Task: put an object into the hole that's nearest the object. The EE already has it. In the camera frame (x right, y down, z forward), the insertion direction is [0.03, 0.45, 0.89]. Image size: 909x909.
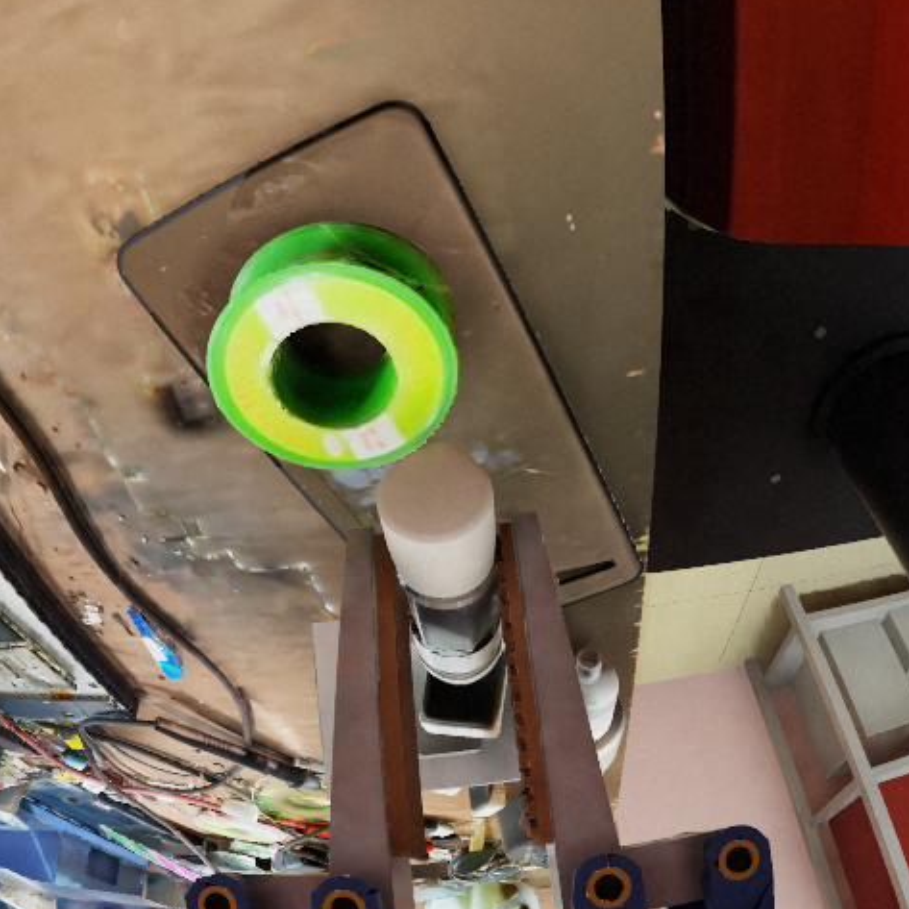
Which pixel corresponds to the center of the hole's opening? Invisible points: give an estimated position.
(432, 698)
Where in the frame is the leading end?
(468, 688)
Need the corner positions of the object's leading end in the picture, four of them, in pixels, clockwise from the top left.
(439, 637), (511, 644), (500, 741), (423, 733)
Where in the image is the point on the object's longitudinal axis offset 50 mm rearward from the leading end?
(450, 589)
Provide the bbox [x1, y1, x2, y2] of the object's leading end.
[423, 637, 511, 741]
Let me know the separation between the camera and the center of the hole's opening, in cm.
17.7 cm
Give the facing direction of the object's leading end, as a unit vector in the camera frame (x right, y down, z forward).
[0.04, 0.69, 0.72]
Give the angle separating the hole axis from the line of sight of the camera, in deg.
7 degrees
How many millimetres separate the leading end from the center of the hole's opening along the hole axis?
Can't tell exactly from nearly end-on: about 0 to 15 mm. A side view would help.
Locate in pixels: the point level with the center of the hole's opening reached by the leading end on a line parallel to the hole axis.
(470, 690)
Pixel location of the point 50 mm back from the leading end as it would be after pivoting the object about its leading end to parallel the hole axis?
(452, 671)
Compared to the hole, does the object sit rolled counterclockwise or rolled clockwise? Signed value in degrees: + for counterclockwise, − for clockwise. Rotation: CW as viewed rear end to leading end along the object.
-14
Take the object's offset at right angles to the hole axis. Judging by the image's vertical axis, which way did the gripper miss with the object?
Up
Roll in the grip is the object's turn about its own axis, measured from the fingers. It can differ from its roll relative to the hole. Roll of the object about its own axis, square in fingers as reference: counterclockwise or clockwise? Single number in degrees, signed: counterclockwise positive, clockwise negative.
-13
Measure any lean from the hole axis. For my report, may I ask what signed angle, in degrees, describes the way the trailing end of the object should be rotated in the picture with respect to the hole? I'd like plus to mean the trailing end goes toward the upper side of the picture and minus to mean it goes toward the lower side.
-17°
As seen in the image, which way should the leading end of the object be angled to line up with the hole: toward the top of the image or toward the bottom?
top
